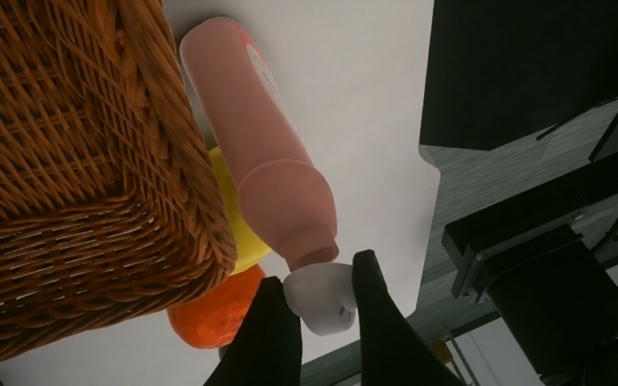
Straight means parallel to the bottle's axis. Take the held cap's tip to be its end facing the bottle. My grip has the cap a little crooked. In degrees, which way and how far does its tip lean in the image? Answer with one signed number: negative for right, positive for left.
-16°
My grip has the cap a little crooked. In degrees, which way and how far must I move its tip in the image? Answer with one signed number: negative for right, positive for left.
16°
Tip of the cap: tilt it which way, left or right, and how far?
16° to the left
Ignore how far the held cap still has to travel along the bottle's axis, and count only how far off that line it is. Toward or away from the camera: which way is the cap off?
Away from the camera
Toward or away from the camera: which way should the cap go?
Toward the camera
